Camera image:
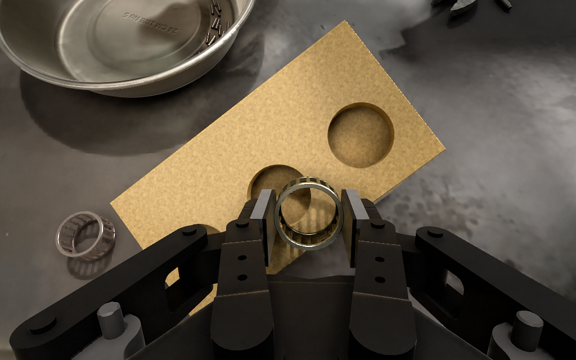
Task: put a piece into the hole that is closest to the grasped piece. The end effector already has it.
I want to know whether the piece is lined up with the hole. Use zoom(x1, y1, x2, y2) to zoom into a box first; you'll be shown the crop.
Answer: zoom(210, 120, 420, 330)
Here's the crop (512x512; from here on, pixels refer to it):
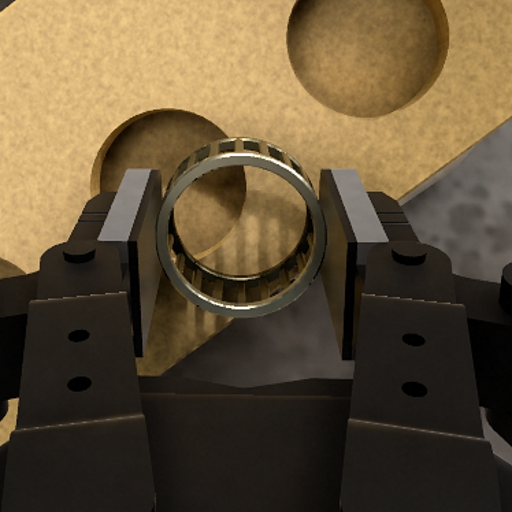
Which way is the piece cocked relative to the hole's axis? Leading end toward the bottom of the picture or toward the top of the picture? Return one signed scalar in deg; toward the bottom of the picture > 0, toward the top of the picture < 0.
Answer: -11
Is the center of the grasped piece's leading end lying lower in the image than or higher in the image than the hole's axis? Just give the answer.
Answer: Lower
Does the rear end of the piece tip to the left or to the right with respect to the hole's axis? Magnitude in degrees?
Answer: 1 deg right
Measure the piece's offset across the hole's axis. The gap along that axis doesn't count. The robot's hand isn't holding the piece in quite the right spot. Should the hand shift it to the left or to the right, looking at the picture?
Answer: It should shift it to the left.
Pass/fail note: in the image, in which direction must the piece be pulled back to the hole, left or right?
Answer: Left
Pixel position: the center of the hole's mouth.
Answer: (167, 186)
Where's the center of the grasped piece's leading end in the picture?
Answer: (239, 212)
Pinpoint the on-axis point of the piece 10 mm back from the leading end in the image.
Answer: (240, 225)
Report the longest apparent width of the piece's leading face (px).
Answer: 154
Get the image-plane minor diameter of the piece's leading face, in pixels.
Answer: 147
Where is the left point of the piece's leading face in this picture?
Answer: (163, 212)
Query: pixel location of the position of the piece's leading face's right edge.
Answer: (317, 212)
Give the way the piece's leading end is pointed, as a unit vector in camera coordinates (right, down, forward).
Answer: [0.06, -0.19, 0.98]
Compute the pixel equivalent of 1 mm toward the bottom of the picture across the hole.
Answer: 4.5
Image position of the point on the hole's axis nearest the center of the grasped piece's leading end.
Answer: (165, 187)
